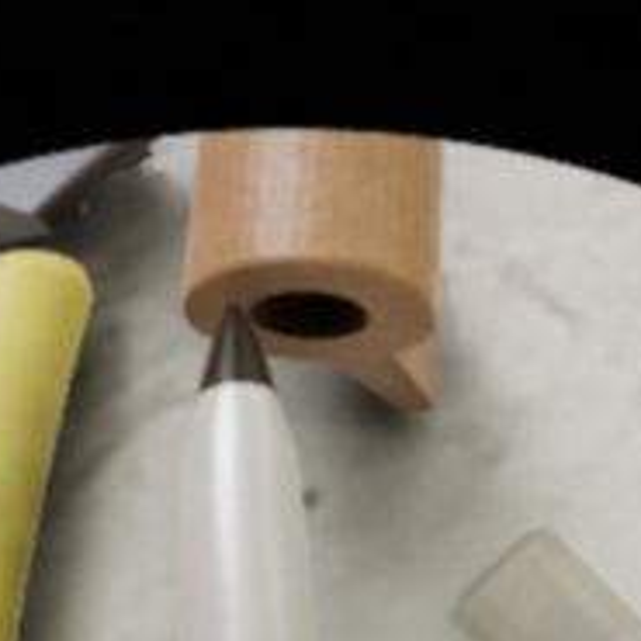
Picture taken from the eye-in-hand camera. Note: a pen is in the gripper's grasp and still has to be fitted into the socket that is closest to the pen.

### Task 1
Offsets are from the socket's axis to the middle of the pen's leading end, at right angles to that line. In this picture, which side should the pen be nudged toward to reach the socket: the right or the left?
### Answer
It should be nudged toward the right.
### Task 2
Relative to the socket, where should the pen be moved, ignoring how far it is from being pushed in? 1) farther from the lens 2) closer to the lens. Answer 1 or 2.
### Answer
1
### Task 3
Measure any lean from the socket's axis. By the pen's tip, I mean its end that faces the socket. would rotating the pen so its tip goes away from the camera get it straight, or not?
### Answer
no
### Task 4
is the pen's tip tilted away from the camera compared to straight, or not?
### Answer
yes
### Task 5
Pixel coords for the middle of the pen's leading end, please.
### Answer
(233, 304)
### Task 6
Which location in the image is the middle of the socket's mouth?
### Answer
(309, 316)
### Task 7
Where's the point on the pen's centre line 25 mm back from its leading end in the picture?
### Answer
(242, 569)
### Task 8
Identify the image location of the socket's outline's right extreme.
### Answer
(369, 321)
